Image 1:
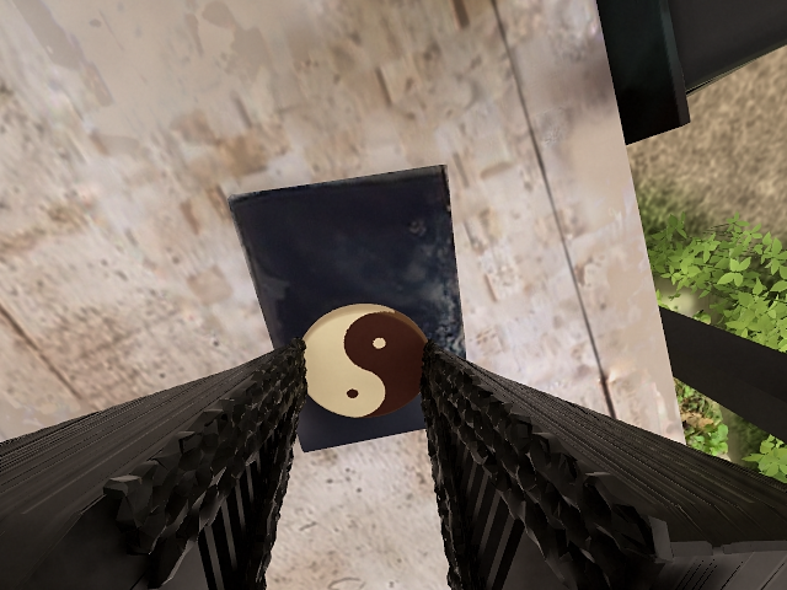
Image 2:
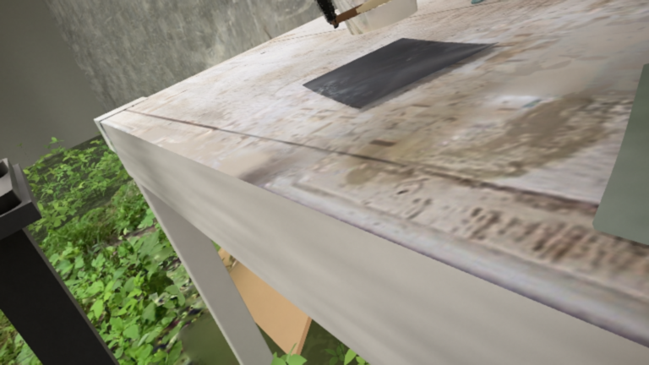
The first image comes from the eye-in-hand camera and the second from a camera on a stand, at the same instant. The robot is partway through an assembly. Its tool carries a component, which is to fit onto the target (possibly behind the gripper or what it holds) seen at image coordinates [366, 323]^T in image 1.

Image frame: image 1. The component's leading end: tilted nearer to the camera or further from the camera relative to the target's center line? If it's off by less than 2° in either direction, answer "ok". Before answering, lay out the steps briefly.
Leading end at [365, 361]
10 mm back along its center line: [365, 381]
If it were straight, that would be at [364, 378]
The difference has a component of 3.8 px further from the camera
At about 3.11 px/mm, that's 3.8 / 3.11 = 1.2 mm
Its tail end leans asin(1.2 / 10) = 7° that way, so its leading end points nearer to the camera
Answer: nearer
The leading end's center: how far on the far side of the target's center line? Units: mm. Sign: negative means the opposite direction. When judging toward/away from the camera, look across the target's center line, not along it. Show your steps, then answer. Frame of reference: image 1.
Image 1: leading end at [365, 361], target at [366, 323]
Image 2: leading end at [366, 11], target at [385, 68]
Let g be the gap along the axis, d the offset away from image 1's camera, and s the offset to the right in image 1
s ≈ 0.0 mm
In image 1 it looks 11.9 mm out along the axis: 0.37 g + 0.93 d = 11.9
In image 2 it looks 33.0 mm out along the axis: 0.98 g + 0.21 d - 0.03 s = 33.0
Solving: g = 33.8 mm, d = -0.7 mm
Answer: -0.7
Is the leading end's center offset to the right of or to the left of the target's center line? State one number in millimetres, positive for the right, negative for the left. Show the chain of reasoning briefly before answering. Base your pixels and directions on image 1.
Leading end at [365, 361], target at [366, 323]
Gap along the axis ≈ 33.9 mm
Pushed straight on, it lands at [366, 321]
Its miss has a component of 0.1 px to the right
Scale that way ≈ 2.44 px/mm
Offset = 0.1 / 2.44 = 0.0 mm
Answer: 0.0
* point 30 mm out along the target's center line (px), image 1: [365, 357]
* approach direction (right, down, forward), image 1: [-0.07, -0.29, 0.96]
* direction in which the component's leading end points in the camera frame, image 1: [-0.08, -0.40, 0.91]
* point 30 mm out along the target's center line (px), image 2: [368, 18]
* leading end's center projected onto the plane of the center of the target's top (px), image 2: [385, 68]
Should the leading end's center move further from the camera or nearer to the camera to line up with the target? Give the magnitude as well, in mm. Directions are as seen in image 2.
0.6 mm further
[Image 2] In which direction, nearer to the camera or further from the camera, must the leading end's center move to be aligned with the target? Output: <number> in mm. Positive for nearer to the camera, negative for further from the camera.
-0.6
